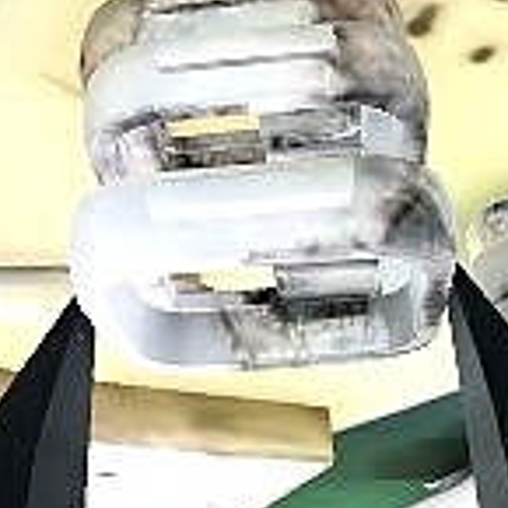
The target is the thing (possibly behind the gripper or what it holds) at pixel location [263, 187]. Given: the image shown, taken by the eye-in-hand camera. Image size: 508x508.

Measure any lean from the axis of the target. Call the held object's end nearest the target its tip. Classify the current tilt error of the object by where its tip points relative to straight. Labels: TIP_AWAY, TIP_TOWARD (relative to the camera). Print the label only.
TIP_TOWARD
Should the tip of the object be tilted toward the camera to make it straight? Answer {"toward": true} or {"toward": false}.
{"toward": false}
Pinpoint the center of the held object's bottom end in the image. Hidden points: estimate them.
[266, 243]
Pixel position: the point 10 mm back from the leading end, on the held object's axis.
[269, 310]
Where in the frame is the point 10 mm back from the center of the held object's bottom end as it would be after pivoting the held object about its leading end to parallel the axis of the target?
[270, 307]
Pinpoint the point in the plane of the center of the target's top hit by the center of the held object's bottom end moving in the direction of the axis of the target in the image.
[263, 183]
